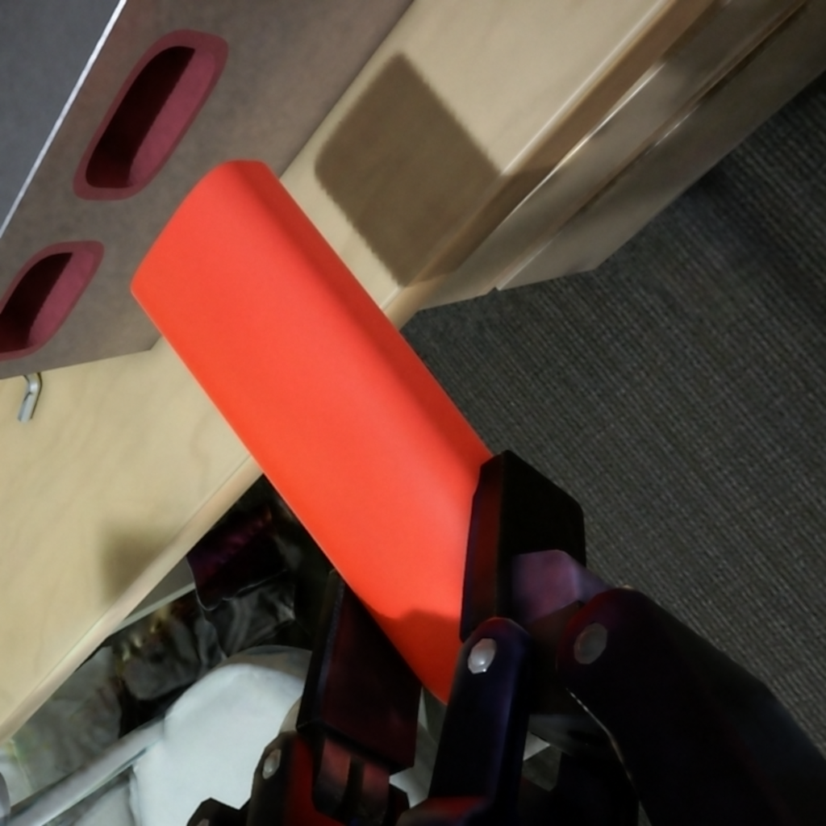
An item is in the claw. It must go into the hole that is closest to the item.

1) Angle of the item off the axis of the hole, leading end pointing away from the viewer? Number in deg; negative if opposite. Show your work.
If it were straight, the item would be seen about 63° from end-on
It's seen about 63° from end-on
Its back end leans 63 - 63 = 0°
Answer: 0
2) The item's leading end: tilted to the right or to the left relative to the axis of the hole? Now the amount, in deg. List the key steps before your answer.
Leading end at (196, 230)
50 mm back along its center line: (340, 421)
If it were straight, that would be at (337, 423)
The difference has a component of 3.9 px to the right
At about 5.09 px/mm, that's 3.9 / 5.09 = 0.8 mm
Its back end leans asin(0.8 / 50) = 1° that way, so its leading end points to the left
Answer: 1° left
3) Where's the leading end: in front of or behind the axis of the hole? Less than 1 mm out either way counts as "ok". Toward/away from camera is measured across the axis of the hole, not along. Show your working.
Leading end at (196, 230), hole at (149, 122)
Gap along the axis ≈ 31.6 mm
Pushed straight in, it lands at (114, 117)
Its miss has a component of 24.1 px toward the viewer
Scale that way ≈ 2.95 px/mm
Offset = 24.1 / 2.95 = 8.2 mm
Answer: In front
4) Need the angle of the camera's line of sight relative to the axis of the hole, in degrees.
56
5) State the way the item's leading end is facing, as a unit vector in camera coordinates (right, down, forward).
[-0.61, -0.78, 0.14]
